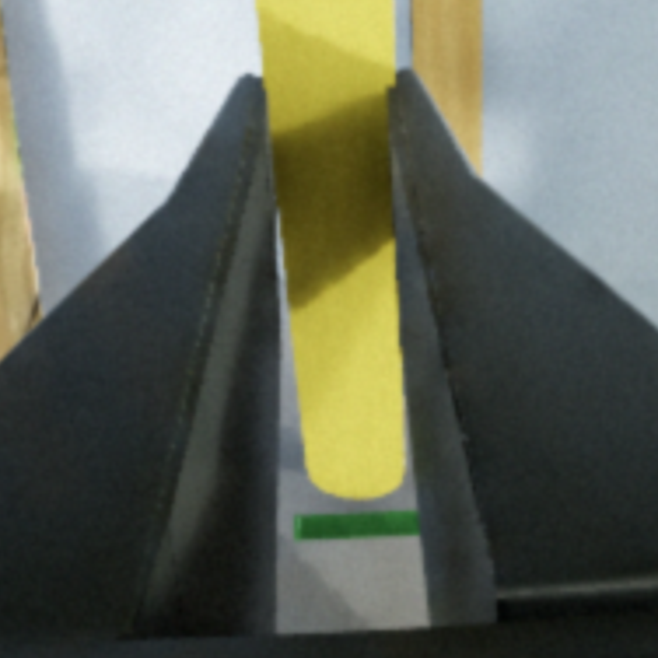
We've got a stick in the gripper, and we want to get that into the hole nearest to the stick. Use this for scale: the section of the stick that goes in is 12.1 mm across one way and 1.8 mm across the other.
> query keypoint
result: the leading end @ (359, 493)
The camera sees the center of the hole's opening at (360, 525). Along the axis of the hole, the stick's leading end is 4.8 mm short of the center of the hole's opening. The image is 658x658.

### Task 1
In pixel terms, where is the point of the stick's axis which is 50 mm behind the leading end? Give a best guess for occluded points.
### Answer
(334, 136)
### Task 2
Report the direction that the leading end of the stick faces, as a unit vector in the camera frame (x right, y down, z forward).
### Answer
[0.05, 0.80, 0.60]
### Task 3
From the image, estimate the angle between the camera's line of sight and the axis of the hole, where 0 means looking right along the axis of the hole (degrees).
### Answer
52°
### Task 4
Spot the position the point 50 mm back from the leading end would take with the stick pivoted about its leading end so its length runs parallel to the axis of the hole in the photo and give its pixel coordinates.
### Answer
(344, 108)
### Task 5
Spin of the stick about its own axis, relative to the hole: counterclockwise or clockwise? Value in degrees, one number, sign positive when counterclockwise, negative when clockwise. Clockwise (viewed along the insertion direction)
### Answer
-4
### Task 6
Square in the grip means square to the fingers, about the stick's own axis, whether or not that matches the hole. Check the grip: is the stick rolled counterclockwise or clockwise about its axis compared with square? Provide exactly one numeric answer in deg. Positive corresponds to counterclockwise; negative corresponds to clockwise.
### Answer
-3
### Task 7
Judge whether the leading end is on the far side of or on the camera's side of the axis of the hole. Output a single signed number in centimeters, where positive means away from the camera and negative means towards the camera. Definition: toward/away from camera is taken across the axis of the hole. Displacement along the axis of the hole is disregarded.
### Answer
+0.01
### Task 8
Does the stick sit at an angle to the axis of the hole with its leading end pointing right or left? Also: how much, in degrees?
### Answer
Right, 1°
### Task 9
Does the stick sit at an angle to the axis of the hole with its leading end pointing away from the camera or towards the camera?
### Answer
Away
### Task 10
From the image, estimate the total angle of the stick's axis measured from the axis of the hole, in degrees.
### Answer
8°
